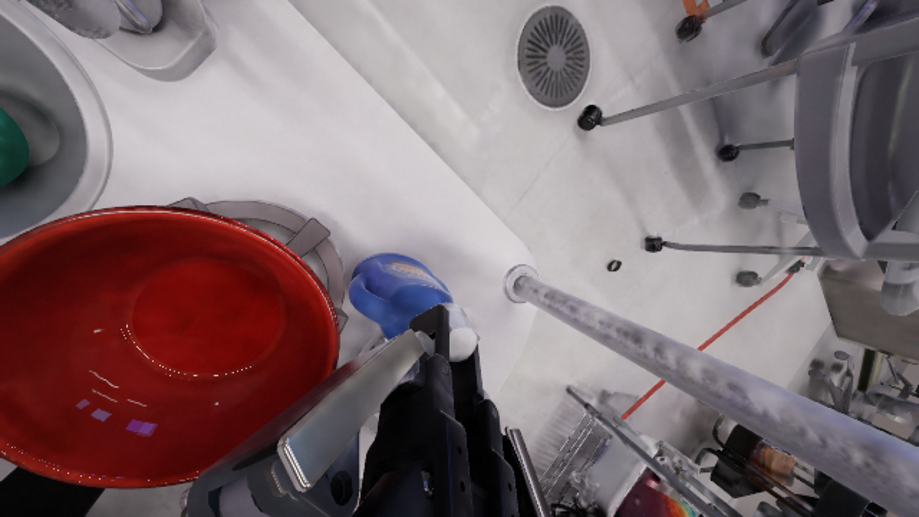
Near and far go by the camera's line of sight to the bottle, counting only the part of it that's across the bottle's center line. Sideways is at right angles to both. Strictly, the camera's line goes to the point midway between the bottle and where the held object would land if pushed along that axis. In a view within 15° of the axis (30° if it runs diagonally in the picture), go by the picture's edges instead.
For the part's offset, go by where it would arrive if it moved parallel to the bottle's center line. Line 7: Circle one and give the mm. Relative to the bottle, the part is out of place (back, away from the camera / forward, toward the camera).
Forward, toward the camera, 2.8 mm
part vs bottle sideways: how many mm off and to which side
10.2 mm, right
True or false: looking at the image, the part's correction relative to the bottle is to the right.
False
